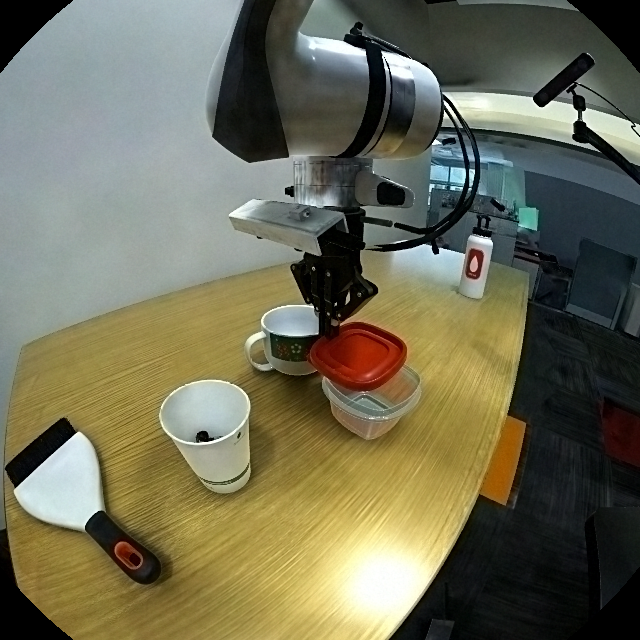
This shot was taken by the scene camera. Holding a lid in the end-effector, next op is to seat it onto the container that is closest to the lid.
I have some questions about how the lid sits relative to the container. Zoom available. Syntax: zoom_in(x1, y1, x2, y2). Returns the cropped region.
zoom_in(310, 300, 520, 510)
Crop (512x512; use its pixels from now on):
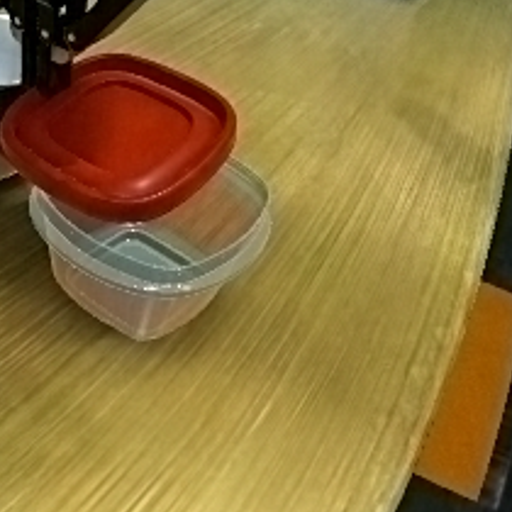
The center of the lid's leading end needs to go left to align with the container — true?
no
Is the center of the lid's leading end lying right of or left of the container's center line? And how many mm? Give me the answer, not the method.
left, 26.2 mm
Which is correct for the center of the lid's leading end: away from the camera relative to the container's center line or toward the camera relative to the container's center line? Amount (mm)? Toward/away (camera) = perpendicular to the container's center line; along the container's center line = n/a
away, 23.4 mm
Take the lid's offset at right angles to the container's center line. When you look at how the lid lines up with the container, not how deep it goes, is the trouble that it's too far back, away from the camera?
Yes
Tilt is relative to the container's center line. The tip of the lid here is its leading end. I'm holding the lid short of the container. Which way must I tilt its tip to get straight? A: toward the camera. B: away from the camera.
A
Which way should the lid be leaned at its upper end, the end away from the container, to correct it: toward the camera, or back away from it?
Back away from it
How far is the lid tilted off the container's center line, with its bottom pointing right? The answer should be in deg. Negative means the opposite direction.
4
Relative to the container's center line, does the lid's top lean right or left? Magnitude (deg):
left, 4 deg
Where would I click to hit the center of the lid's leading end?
(115, 136)
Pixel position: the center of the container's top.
(157, 186)
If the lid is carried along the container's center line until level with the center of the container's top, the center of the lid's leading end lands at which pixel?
(113, 154)
